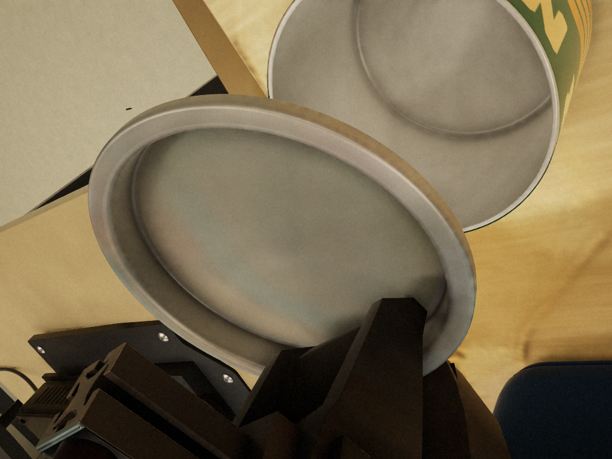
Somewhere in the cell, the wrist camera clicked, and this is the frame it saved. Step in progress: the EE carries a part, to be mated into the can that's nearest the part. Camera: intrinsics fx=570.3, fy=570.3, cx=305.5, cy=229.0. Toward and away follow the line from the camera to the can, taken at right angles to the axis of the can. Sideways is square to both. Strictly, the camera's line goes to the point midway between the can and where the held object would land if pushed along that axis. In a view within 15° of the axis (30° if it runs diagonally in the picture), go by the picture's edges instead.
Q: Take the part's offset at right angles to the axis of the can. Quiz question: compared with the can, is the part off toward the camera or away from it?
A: Away from it
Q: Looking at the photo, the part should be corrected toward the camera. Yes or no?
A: Yes
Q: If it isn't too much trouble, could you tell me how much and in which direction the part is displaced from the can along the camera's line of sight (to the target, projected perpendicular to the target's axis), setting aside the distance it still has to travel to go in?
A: 8 mm away from the camera
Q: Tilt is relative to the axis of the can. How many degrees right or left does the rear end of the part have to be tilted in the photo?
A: 10° left.
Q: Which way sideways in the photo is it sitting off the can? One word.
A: left
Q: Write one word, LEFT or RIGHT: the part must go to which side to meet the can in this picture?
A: RIGHT
